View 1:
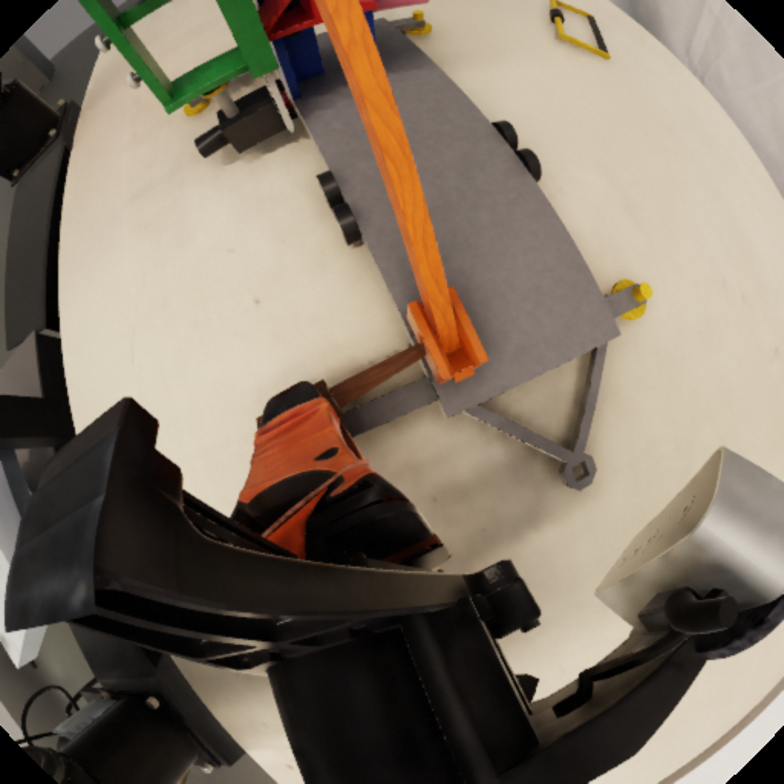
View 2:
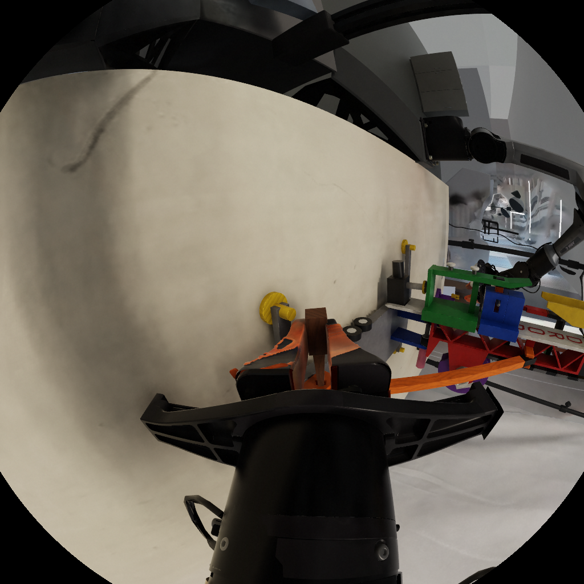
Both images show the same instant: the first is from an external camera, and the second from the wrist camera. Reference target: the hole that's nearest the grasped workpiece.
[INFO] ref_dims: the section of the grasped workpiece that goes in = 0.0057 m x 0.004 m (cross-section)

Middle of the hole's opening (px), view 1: (422, 342)
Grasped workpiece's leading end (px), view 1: (422, 348)
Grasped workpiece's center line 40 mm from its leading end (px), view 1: (334, 398)
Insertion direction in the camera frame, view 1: [0.91, -0.42, -0.02]
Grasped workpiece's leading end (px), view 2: (320, 384)
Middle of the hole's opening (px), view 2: (320, 382)
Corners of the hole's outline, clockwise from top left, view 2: (315, 380), (325, 380), (325, 384), (315, 384)
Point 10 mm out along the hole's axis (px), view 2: (320, 373)
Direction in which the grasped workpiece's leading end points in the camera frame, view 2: [0.12, 0.88, 0.45]
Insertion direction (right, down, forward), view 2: [0.11, 0.93, 0.35]
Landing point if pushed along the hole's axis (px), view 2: (320, 385)
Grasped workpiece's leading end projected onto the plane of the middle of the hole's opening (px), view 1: (425, 347)
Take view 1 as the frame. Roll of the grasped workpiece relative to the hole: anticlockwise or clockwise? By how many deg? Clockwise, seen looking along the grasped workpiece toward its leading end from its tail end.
Unclear from this view: probably between 24.0° clockwise and 19.0° anticlockwise. I'd look again from closer, or from another side.
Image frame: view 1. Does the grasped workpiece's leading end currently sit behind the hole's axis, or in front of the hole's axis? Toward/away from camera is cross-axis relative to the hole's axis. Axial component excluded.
In front
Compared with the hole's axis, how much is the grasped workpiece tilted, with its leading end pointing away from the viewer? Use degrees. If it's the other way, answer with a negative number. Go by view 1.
4.9
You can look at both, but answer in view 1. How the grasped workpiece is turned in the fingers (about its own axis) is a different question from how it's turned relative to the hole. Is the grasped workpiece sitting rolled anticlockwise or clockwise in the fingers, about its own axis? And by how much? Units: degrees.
Can't tell exactly from this view: probably between 33.0° clockwise and 10.0° anticlockwise. I'd look again from closer, or from another side.
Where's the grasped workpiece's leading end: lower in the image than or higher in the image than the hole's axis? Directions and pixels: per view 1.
Lower
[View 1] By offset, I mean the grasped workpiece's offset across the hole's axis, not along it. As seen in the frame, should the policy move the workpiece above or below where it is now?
Above
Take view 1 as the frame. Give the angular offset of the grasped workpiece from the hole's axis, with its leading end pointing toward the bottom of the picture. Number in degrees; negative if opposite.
-4.7
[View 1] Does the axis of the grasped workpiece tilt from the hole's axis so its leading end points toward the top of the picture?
Yes
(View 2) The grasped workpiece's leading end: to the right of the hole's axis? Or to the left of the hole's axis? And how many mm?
0 mm
